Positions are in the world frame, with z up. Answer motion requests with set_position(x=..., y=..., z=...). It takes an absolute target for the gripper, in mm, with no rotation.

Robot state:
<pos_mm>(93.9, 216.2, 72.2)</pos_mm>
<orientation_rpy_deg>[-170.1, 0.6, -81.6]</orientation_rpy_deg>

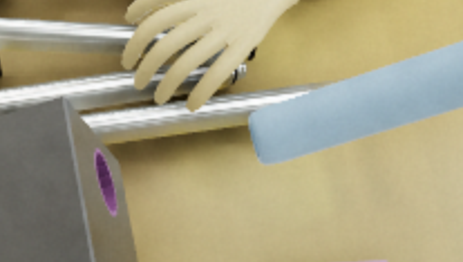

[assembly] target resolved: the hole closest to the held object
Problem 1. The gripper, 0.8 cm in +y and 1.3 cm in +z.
set_position(x=93.9, y=224.2, z=85.2)
